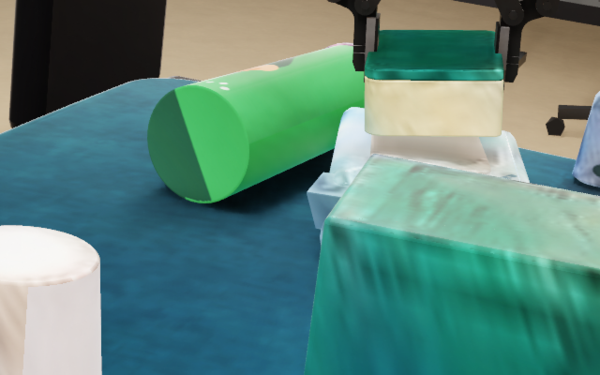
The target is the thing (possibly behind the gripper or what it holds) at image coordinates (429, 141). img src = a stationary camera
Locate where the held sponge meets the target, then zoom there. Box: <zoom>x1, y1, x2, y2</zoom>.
<zoom>290, 10, 540, 260</zoom>
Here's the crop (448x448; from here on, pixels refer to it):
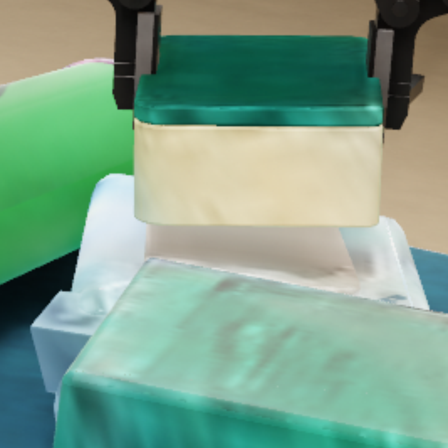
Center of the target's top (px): (250, 236)
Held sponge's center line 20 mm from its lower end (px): (259, 120)
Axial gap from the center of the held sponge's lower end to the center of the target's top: 18 mm
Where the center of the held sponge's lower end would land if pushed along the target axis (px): (249, 236)
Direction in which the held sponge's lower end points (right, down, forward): [0.01, 0.95, 0.31]
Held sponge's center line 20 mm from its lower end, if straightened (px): (267, 120)
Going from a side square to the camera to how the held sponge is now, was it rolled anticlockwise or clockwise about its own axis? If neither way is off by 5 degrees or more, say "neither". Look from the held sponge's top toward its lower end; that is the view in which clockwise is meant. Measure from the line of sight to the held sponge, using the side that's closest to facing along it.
neither
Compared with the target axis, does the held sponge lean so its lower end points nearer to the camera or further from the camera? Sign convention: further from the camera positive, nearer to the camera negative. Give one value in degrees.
1
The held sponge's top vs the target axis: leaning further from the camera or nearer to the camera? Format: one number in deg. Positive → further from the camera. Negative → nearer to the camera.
-1
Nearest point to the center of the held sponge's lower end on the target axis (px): (258, 182)
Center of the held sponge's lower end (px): (257, 181)
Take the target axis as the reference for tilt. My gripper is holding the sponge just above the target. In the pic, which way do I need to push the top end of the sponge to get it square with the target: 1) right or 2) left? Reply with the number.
1
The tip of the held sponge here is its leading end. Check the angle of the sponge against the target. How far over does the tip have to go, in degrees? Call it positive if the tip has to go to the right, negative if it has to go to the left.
-7°
